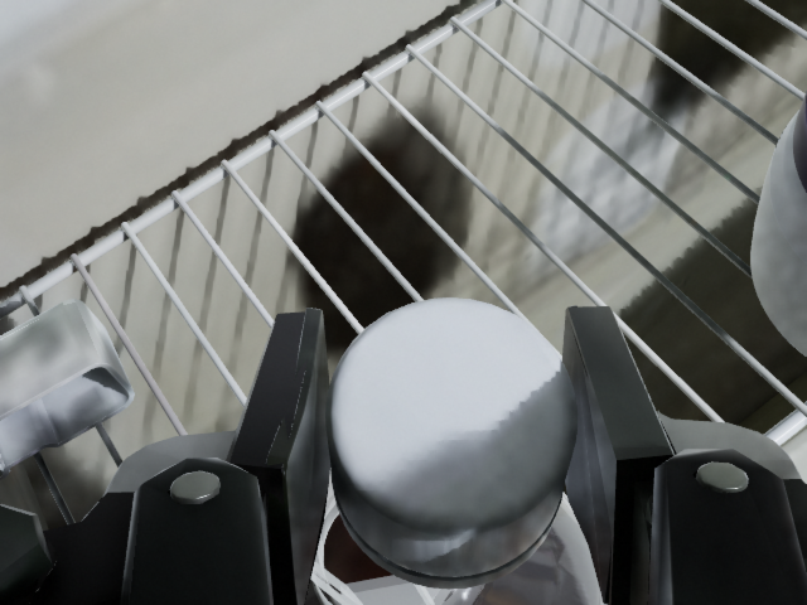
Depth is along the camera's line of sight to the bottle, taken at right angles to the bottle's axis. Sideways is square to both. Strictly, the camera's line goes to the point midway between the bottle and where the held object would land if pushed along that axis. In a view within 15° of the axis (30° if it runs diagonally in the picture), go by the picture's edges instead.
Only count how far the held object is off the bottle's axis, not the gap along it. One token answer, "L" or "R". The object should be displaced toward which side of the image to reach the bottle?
L
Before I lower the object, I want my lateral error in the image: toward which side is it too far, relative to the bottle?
The right.
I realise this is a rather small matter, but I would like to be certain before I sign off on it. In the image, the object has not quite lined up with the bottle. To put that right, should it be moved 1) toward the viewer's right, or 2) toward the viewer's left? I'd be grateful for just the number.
2
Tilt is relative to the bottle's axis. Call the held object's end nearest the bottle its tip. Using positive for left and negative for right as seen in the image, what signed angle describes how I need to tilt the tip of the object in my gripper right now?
-7°
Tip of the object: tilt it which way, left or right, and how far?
7° to the right
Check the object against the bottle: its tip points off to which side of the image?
Left
